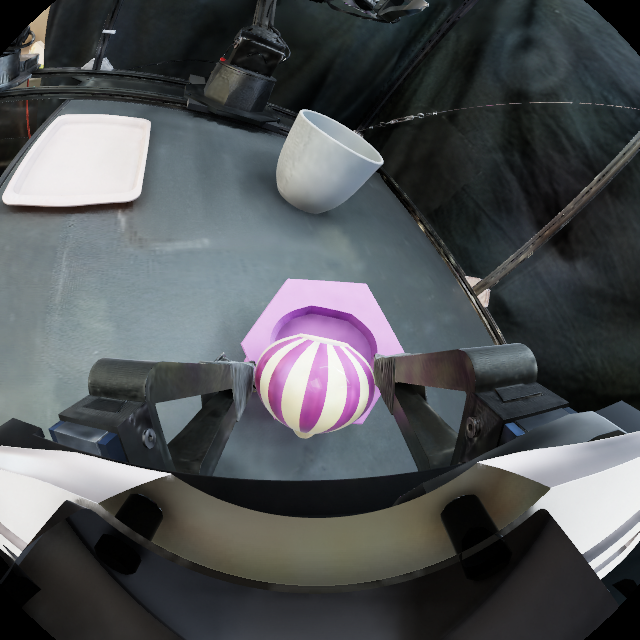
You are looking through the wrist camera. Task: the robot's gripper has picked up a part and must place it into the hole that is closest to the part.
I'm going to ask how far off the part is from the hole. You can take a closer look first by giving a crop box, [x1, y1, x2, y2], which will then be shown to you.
[150, 220, 430, 500]
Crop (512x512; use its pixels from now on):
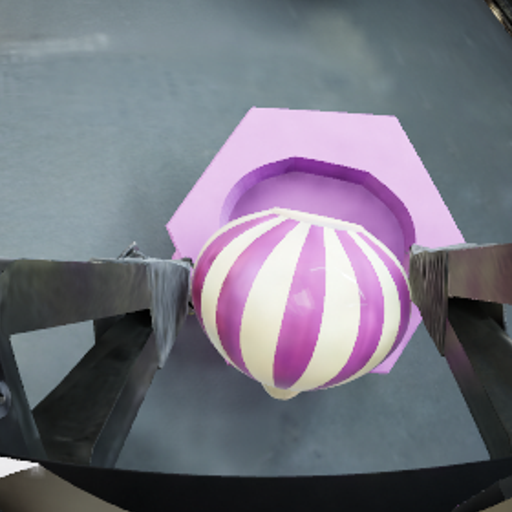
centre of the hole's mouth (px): [317, 236]
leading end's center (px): [300, 296]
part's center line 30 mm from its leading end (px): [300, 334]
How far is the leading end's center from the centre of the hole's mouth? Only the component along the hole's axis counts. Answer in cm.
Can't tell exactly from nearly end-on: roughly 1.30 to 3.00 cm. A look from the side would settle it.
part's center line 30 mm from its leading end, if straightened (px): [302, 292]
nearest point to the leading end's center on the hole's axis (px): [320, 224]
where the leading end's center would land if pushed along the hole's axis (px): [299, 298]
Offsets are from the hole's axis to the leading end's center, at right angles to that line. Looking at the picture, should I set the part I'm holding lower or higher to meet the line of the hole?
higher
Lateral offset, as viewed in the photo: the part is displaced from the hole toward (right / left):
Left
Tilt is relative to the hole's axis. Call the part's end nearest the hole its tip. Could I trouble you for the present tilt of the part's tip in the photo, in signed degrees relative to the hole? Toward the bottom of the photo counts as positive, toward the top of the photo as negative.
-17°
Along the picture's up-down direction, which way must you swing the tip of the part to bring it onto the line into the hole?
Downward
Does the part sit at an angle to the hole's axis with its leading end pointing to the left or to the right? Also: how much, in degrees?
right, 1 degree
